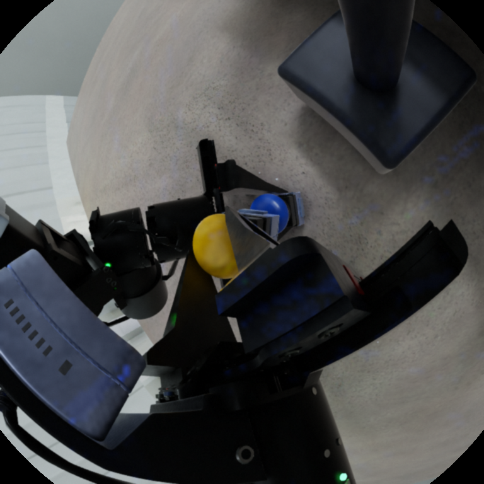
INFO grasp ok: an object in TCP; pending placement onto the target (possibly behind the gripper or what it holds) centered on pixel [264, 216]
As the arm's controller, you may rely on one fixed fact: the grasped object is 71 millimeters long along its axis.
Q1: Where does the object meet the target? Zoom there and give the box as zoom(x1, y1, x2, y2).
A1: zoom(180, 180, 310, 310)
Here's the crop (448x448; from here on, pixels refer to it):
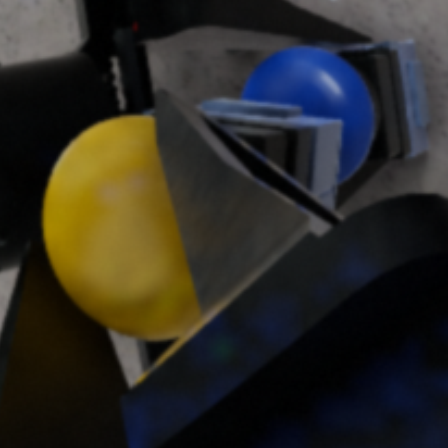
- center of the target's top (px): [291, 125]
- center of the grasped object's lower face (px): [263, 183]
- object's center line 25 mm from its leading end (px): [222, 198]
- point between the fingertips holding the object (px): [116, 184]
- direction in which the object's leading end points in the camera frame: [0.43, -0.18, 0.89]
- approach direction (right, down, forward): [0.52, -0.23, 0.82]
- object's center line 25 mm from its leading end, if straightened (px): [213, 205]
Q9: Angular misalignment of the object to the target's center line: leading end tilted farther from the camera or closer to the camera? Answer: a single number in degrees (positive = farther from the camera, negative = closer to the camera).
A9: 7
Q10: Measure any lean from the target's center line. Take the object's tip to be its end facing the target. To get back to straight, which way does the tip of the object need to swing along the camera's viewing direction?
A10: Toward the camera
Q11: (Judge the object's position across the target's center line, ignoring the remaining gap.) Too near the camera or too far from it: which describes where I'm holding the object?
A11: Too far from it.
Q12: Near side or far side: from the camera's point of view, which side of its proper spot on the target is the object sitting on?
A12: Far side
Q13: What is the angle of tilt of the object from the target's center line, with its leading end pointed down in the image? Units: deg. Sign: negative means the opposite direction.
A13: 1
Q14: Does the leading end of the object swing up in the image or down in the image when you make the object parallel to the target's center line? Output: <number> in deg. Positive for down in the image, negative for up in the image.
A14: -1
